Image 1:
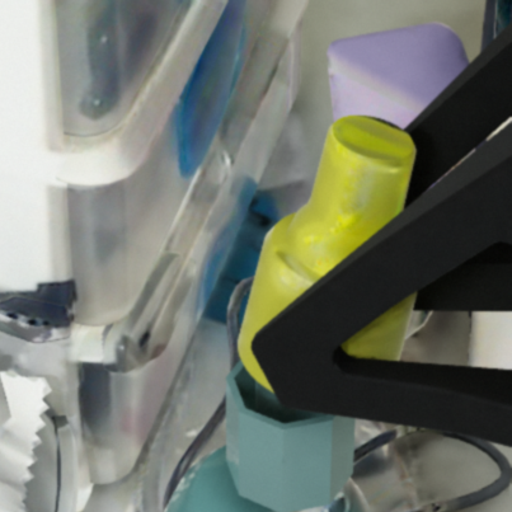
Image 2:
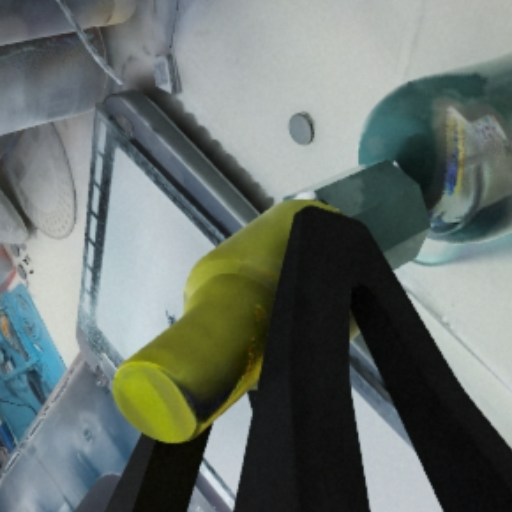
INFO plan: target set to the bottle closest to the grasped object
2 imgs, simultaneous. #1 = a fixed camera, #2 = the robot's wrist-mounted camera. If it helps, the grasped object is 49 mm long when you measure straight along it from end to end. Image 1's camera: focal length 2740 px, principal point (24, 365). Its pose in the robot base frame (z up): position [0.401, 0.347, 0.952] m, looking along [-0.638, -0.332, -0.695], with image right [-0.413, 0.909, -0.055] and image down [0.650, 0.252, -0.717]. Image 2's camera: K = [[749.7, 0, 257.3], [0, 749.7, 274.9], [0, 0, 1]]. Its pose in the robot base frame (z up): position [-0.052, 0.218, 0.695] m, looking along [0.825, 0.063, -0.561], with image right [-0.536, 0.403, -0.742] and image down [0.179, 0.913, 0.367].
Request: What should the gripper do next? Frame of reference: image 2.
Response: Tilt the grasped object's back end 8.5 degrees up in the image and 10.8 degrees farther from the camera, pivoting on its leading end. Move the grasped object 3.7 mm up in the image and 2.7 mm farther from the camera. Then guide it straight on.
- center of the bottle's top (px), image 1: (290, 383)
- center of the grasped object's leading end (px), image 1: (314, 363)
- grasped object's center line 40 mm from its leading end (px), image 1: (363, 180)
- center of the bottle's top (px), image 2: (315, 246)
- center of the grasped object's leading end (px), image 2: (319, 265)
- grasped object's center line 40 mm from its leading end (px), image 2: (190, 374)
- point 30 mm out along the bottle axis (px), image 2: (196, 304)
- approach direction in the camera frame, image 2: [0.74, -0.37, 0.56]
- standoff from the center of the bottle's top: 3.4 mm
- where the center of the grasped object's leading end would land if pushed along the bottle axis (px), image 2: (331, 259)
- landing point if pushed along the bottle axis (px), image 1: (314, 377)
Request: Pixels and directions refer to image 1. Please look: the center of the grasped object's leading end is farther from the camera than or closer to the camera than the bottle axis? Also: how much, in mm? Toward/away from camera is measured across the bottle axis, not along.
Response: farther, 1.7 mm
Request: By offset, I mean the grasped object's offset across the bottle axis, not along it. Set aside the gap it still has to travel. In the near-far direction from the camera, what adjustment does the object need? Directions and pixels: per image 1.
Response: Move it nearer the camera.
